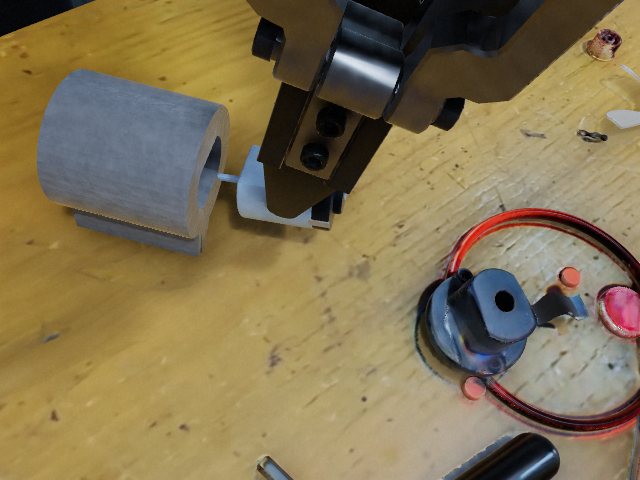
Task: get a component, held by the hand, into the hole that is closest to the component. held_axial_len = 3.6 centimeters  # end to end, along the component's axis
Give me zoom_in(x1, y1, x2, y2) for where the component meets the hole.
zoom_in(160, 90, 400, 330)
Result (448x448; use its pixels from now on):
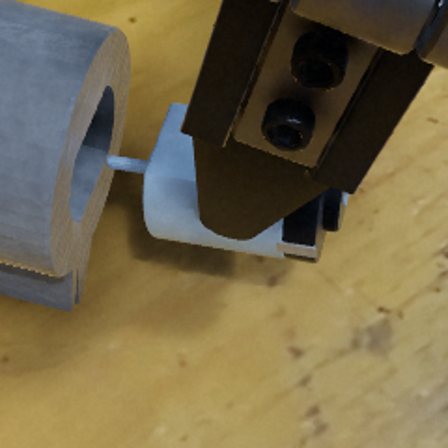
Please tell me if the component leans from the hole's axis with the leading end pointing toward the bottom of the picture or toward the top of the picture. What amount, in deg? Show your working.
Leading end at [108, 161]
30 mm back along its center line: [305, 192]
If it were straight, that would be at [302, 211]
The difference has a component of 18.8 px toward the top of the picture
At about 6.8 px/mm, that's 18.8 / 6.8 = 2.8 mm
Its rear end leans asin(2.8 / 30) = 5° that way, so its leading end points toward the bottom of the picture
Final answer: 5 degrees down
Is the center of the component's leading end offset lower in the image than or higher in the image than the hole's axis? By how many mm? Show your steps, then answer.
Leading end at [108, 161], hole at [93, 154]
Gap along the axis ≈ 2.4 mm
Pushed straight in, it lands at [92, 157]
Its miss has a component of 2.6 px toward the bottom of the picture
Scale that way ≈ 6.72 px/mm
Offset = 2.6 / 6.72 = 0.4 mm
Final answer: 0.4 mm lower
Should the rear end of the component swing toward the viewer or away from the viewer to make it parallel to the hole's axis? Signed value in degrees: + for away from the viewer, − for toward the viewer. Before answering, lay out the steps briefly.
If it were straight, the component would be seen about 78° from end-on
It's seen about 72° from end-on
Its rear end leans 78 - 72 = 6° toward the viewer, so its leading end points away from the viewer
Final answer: +6
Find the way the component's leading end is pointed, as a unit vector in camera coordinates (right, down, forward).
[-0.98, -0.17, 0.13]
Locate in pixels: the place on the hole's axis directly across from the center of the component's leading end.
[108, 158]
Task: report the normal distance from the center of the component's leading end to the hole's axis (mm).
0.4
